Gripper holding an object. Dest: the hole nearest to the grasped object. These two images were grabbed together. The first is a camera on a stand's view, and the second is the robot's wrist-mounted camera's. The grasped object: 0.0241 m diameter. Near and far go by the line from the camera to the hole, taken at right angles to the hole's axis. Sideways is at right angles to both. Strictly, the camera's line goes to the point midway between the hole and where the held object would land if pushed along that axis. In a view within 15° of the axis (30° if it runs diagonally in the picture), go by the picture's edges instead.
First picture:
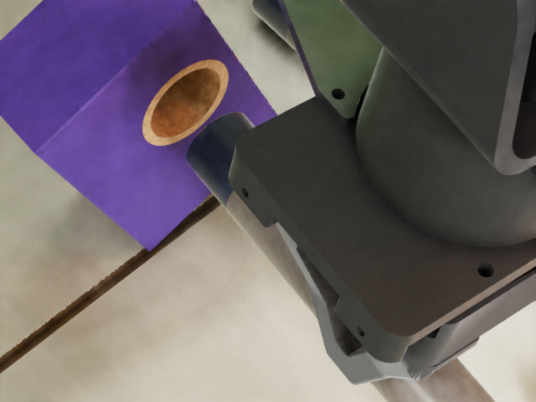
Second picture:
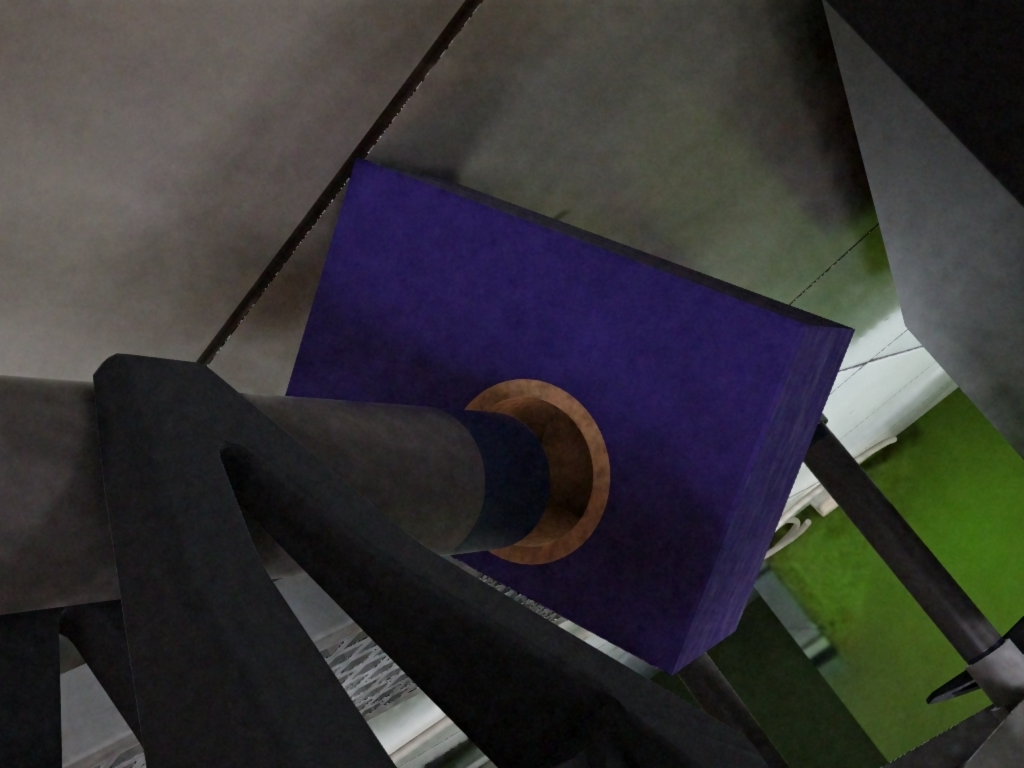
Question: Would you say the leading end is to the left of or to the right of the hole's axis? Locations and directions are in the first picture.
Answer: Left

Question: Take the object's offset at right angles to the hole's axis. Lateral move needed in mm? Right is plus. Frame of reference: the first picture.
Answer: 1 mm

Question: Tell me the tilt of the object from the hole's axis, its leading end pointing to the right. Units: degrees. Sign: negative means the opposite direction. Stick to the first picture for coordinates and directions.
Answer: 4

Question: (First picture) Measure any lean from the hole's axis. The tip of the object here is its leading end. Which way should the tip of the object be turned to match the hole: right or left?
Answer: Left

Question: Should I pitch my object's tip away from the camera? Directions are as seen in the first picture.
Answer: Yes.

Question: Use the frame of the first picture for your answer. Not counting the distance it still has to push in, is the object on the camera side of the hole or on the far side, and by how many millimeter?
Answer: On the camera side, 3 mm.

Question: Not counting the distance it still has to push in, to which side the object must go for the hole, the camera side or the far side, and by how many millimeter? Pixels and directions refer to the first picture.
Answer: To the far side, 3 mm.

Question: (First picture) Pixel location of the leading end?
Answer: (215, 138)

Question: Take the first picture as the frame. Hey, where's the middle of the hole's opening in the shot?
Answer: (186, 103)

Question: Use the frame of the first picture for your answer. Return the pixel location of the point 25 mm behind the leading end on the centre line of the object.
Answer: (262, 193)

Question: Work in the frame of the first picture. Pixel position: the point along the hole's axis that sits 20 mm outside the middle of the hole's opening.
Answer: (224, 141)

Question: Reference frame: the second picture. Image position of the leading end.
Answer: (490, 480)

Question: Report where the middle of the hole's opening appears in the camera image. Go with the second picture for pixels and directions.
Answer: (524, 471)

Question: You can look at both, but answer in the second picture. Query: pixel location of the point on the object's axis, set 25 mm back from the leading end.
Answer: (409, 482)

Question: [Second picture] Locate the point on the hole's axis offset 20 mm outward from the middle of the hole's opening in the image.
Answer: (472, 482)

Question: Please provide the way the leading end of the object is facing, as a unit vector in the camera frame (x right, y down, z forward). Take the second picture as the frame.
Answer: [0.49, 0.06, 0.87]

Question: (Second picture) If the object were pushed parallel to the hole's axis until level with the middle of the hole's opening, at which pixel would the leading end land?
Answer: (538, 470)

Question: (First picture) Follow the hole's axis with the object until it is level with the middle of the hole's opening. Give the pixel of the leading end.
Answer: (180, 103)
